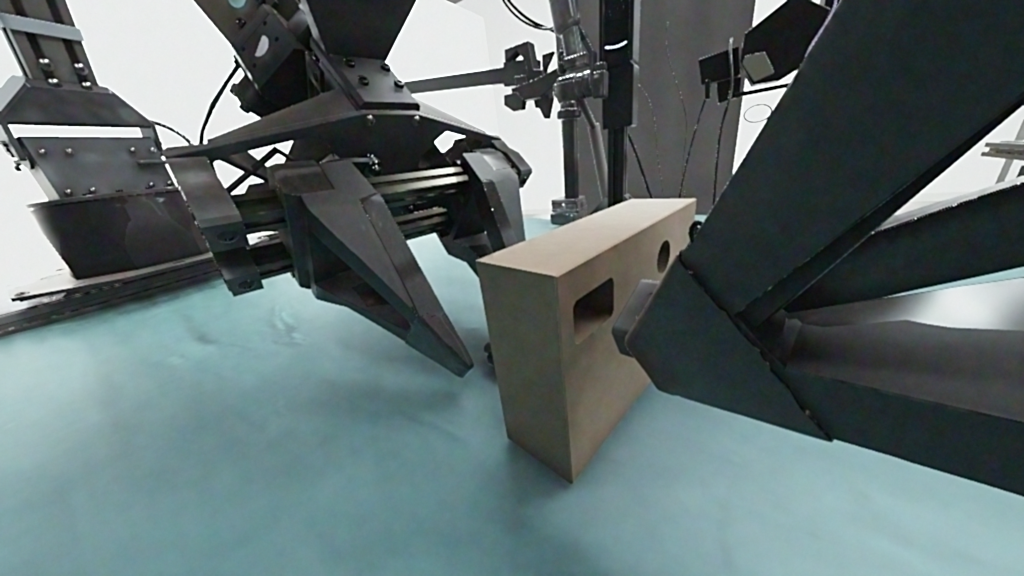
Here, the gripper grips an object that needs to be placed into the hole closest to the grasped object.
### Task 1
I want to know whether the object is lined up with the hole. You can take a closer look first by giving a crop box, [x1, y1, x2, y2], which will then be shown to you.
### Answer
[550, 230, 690, 370]
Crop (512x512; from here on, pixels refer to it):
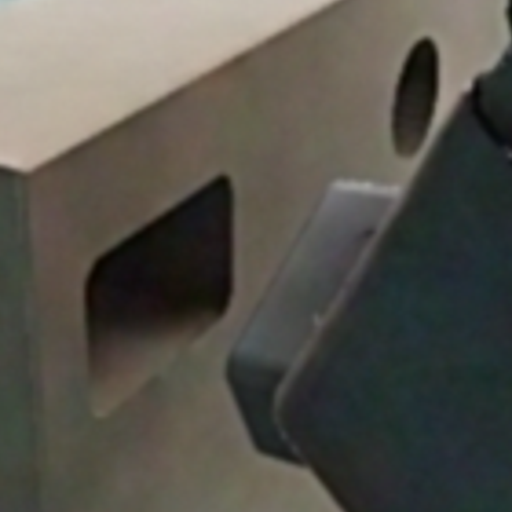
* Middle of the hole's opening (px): (165, 290)
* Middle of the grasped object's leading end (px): (290, 313)
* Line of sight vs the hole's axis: 63°
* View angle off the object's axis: 66°
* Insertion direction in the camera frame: [-0.71, -0.18, 0.68]
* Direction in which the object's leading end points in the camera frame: [-0.69, -0.15, 0.71]
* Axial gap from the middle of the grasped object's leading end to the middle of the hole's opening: 8 mm
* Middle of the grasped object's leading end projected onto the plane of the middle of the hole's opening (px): (178, 285)

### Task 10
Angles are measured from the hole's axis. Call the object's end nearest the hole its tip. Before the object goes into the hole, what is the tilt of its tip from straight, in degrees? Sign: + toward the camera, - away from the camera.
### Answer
-2°

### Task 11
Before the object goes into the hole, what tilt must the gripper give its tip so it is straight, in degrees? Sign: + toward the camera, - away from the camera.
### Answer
+2°

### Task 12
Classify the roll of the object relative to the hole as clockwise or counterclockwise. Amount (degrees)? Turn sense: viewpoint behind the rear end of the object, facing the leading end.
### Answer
Counterclockwise, 25°

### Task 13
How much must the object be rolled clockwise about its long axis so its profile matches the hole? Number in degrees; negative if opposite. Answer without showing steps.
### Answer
25

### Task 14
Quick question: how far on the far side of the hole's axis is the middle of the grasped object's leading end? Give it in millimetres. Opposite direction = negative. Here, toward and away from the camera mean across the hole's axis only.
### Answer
2

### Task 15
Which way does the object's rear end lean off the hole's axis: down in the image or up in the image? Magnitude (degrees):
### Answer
Up, 1°

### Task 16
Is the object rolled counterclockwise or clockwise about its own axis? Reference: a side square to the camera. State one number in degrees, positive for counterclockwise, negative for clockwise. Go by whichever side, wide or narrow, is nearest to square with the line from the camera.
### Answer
-35
